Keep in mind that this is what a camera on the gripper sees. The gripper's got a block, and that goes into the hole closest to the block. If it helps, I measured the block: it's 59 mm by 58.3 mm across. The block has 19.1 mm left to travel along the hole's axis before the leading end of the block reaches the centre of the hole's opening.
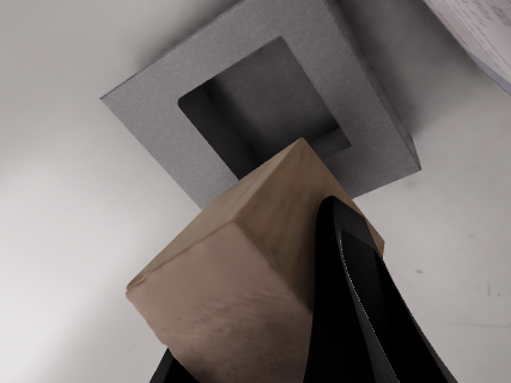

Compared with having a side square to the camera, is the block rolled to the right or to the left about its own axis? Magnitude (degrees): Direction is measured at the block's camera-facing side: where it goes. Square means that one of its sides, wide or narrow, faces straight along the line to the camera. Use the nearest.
25 deg right
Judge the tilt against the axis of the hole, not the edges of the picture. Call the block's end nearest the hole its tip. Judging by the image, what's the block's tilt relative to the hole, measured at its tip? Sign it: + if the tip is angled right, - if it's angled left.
11°
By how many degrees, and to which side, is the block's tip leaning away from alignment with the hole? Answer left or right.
11 degrees, right
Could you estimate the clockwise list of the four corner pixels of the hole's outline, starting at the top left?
(173, 101), (281, 34), (352, 145), (250, 193)
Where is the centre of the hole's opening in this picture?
(263, 123)
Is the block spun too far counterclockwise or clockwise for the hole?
Counterclockwise
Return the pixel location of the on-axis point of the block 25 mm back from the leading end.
(274, 255)
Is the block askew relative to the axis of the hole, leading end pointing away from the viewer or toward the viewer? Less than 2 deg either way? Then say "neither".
away
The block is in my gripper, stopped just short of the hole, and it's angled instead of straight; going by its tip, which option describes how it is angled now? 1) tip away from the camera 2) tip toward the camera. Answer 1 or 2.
1
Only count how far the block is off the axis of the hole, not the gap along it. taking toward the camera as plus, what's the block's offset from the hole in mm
-31 mm
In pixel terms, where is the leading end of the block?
(294, 218)
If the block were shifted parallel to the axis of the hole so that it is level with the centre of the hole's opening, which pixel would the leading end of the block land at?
(300, 192)
